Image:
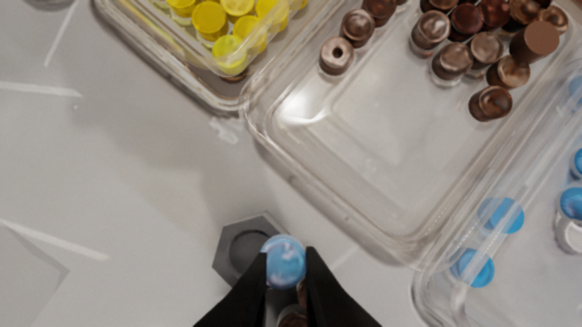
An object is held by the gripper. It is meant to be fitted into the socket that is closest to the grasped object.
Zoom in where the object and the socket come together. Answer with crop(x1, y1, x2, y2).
crop(180, 117, 390, 327)
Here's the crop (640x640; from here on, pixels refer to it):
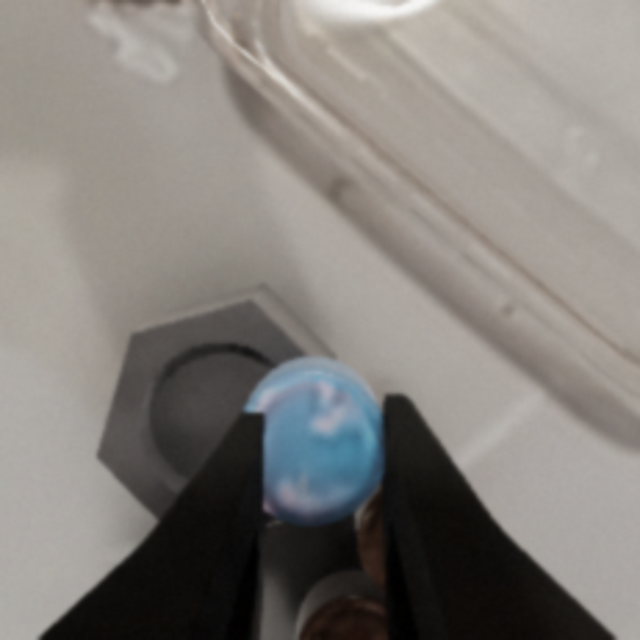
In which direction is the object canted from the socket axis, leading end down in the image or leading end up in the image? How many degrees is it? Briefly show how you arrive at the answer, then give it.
Leading end at (313, 424)
10 mm back along its center line: (311, 443)
If it were straight, that would be at (312, 444)
The difference has a component of 0.6 px up in the image
At about 8.0 px/mm, that's 0.6 / 8.0 = 0.1 mm
Its back end leans asin(0.1 / 10) = 1° that way, so its leading end points down in the image
Final answer: Down, 1 deg
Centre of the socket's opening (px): (219, 422)
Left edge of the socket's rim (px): (139, 423)
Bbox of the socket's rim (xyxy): [139, 342, 298, 504]
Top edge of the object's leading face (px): (313, 355)
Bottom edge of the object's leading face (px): (312, 495)
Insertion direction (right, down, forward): [-0.02, 0.09, 1.00]
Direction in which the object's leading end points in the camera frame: [-0.01, 0.10, 1.00]
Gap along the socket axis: 5.0 mm
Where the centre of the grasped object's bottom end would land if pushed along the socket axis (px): (313, 416)
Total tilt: 1 deg
